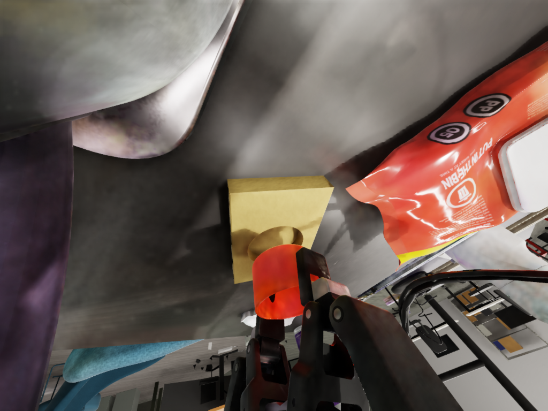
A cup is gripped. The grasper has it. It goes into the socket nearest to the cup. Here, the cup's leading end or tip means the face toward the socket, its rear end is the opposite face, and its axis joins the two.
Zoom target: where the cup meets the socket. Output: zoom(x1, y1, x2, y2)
zoom(210, 210, 350, 350)
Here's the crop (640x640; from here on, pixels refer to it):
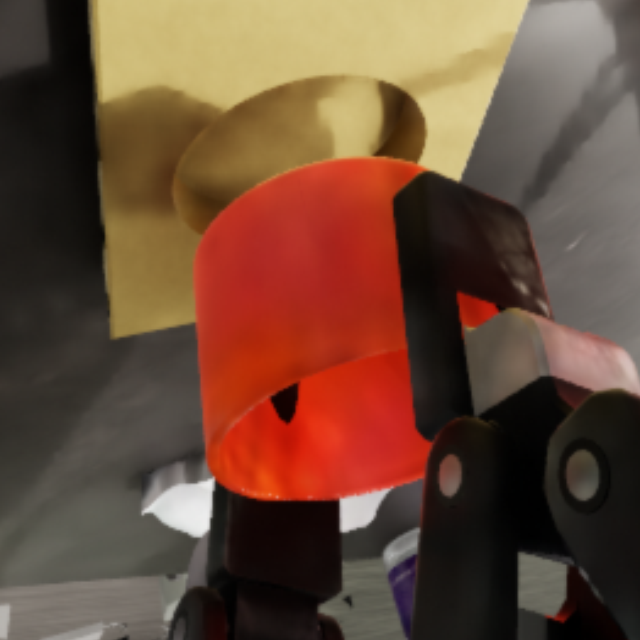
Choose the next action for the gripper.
Swing the cup's rear end 4.2° right, pivoting on its leading end. Then guide it straight in.
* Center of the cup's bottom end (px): (329,237)
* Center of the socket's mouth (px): (303,168)
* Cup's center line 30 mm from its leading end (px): (371,403)
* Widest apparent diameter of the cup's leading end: 268 px
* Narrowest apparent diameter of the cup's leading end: 149 px
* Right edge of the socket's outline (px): (426,124)
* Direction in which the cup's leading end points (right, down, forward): [-0.19, -0.62, 0.76]
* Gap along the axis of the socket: 16.2 mm
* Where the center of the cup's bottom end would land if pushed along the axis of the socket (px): (305,168)
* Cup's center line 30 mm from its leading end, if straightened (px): (385,400)
